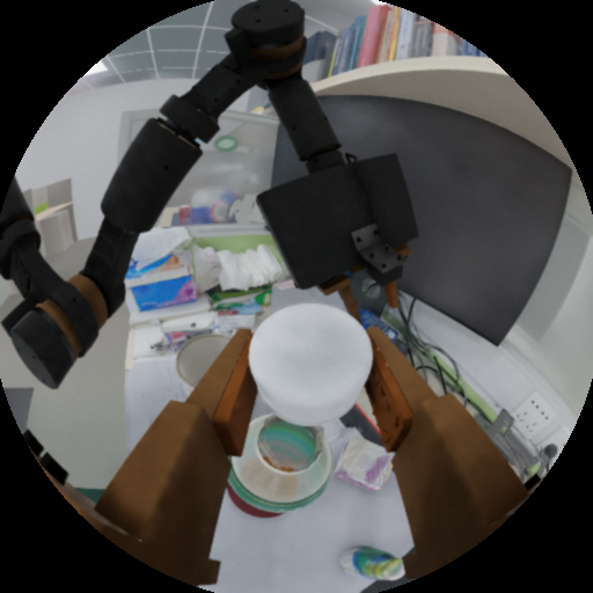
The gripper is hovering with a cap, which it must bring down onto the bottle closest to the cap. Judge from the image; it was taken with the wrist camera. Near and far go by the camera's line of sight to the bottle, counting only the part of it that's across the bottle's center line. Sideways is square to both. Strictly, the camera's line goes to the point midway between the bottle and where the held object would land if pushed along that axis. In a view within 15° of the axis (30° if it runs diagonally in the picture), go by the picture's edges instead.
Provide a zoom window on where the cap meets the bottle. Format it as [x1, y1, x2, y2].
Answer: [220, 300, 410, 490]
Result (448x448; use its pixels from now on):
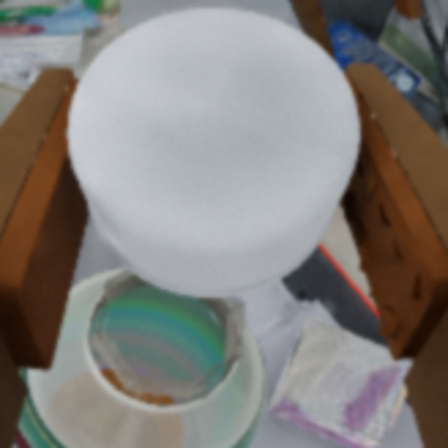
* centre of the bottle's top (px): (172, 320)
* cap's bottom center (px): (212, 178)
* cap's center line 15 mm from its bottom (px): (214, 113)
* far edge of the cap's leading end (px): (246, 84)
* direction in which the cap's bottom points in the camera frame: [0.04, 0.73, 0.68]
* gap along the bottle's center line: 29.7 mm
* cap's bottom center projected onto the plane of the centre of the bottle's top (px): (173, 277)
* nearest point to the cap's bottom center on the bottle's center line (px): (214, 234)

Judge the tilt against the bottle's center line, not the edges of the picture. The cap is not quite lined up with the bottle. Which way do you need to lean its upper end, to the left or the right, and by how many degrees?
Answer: To the right, 7.3°

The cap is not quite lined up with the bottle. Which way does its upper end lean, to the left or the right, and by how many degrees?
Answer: To the left, 7.3°

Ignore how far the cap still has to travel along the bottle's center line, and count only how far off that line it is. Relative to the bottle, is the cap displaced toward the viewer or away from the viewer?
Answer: Away from the viewer

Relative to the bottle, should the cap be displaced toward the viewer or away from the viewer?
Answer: Toward the viewer

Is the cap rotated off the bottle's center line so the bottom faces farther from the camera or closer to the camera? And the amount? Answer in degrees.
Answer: farther, 14.1 deg

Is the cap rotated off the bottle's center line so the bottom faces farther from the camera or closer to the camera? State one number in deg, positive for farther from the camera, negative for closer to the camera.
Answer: +14.1
